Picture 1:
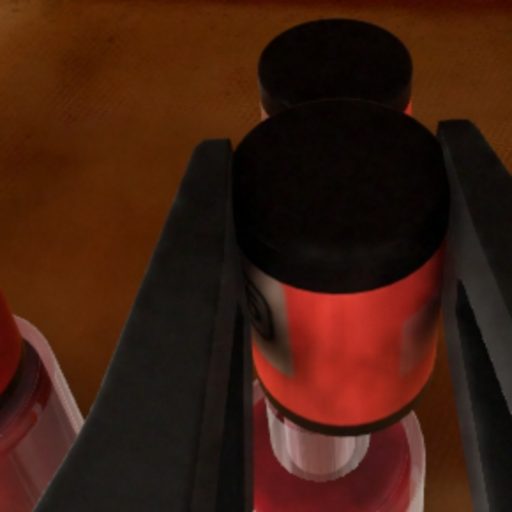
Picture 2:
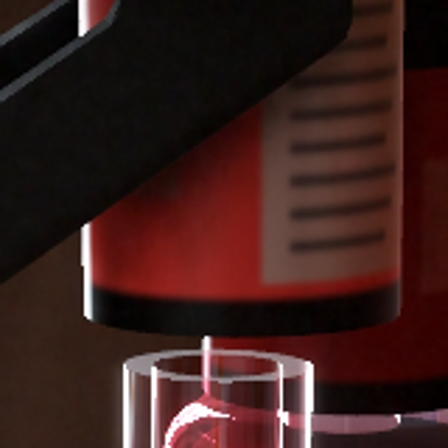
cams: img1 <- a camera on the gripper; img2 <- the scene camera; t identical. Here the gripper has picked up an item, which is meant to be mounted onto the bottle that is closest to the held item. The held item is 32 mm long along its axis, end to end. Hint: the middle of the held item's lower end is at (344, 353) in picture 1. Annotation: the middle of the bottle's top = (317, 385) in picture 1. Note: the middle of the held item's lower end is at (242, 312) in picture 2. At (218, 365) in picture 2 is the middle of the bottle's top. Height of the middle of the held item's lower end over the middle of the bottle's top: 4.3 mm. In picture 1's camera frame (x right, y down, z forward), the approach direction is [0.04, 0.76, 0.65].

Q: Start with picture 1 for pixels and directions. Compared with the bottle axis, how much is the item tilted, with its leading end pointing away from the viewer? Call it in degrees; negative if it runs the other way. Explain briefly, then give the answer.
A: If it were straight, the item would be seen about 34° from end-on
It's seen about 33° from end-on
Its upper end leans 34 - 33 = 1° toward the viewer, so its leading end points away from the viewer
So: +1
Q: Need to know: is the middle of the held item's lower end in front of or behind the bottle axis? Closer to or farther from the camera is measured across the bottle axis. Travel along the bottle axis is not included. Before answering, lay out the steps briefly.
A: Picture 1: leading end at (344, 353), bottle at (317, 385)
Picture 2: leading end at (242, 312), bottle at (218, 365)
Let g be the gap along the axis, d the offset away from picture 1's camera, and s the offset to the right in picture 1
s ≈ 3.4 mm
In picture 1 it looks 3.5 mm out along the axis: 0.53 g + 0.85 d - 0.02 s = 3.5
In picture 2 it looks 3.7 mm out along the axis: 0.98 g - 0.17 s = 3.7
Solving: g = 4.4 mm, d = 1.5 mm
So: Behind
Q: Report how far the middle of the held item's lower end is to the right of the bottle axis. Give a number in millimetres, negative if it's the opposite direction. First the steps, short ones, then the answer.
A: Leading end at (344, 353), bottle at (317, 385)
Gap along the axis ≈ 4.3 mm
Pushed straight on, it lands at (344, 373)
Its miss has a component of 27.6 px to the right
Scale that way ≈ 8.13 px/mm
Offset = 27.6 / 8.13 = 3.4 mm
So: +3.4
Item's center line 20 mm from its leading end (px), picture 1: (340, 246)
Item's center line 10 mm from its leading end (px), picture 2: (241, 167)
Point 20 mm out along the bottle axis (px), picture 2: (222, 77)
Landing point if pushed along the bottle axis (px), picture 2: (241, 374)
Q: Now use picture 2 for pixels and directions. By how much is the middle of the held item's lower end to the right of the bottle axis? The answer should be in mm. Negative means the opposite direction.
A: +1.6
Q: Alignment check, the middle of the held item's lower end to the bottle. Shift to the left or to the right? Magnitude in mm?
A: 1.6 mm left
